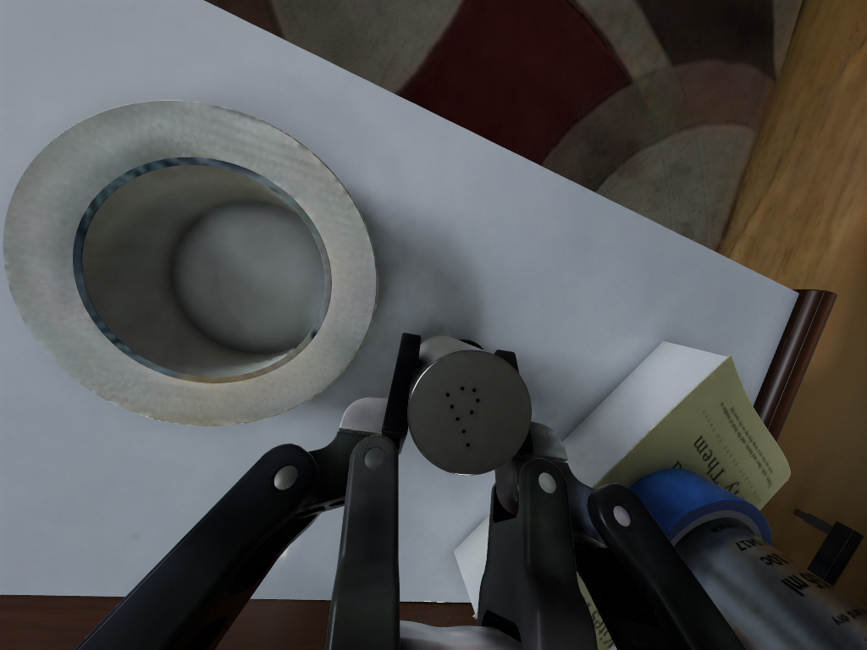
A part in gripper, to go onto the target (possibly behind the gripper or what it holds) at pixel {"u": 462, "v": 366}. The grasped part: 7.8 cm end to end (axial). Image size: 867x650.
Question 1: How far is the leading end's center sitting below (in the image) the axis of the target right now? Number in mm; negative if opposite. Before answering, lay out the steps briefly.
Leading end at (441, 363), target at (462, 366)
Gap along the axis ≈ 8.4 mm
Pushed straight on, it lands at (438, 359)
Its miss has a component of 8.1 px up in the image
Scale that way ≈ 1.63 px/mm
Offset = 8.1 / 1.63 = 5.0 mm
So: -5.0

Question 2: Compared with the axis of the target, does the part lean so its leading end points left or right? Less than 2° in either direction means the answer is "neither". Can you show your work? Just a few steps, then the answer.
Leading end at (441, 363)
50 mm back along its center line: (454, 385)
If it were straight, that would be at (472, 401)
The difference has a component of 17.8 px left
At about 2.66 px/mm, that's 17.8 / 2.66 = 6.7 mm
Its tail end leans asin(6.7 / 50) = 8° that way, so its leading end points right
So: right

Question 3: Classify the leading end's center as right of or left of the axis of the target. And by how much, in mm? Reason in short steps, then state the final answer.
Leading end at (441, 363), target at (462, 366)
Gap along the axis ≈ 8.4 mm
Pushed straight on, it lands at (438, 359)
Its miss has a component of 24.6 px left
Scale that way ≈ 1.62 px/mm
Offset = 24.6 / 1.62 = 15.2 mm
So: 15.2 mm left

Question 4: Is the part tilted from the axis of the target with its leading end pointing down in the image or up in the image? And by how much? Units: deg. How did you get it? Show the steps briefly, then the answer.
Leading end at (441, 363)
50 mm back along its center line: (454, 385)
If it were straight, that would be at (472, 401)
The difference has a component of 16.6 px up in the image
At about 2.64 px/mm, that's 16.6 / 2.64 = 6.3 mm
Its tail end leans asin(6.3 / 50) = 7° that way, so its leading end points down in the image
So: 7° down
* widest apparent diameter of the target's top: 55 px
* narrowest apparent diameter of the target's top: 50 px
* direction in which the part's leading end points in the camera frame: [-0.06, -0.01, 1.00]
